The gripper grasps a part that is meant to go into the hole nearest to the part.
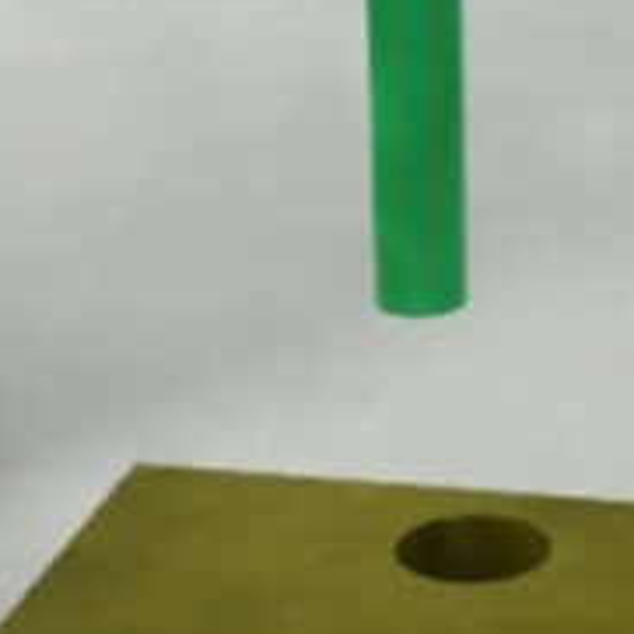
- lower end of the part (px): x=421, y=299
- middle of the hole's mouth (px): x=473, y=548
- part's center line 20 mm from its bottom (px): x=414, y=57
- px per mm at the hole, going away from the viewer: 5.1
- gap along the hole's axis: 20 mm
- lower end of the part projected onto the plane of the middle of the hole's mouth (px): x=427, y=534
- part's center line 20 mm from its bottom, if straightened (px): x=414, y=57
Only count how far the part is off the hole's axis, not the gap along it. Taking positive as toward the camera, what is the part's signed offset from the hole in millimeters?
-3 mm
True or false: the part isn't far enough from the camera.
False
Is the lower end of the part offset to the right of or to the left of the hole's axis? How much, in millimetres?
left, 4 mm
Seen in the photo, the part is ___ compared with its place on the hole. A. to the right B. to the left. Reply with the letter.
B
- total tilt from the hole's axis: 1°
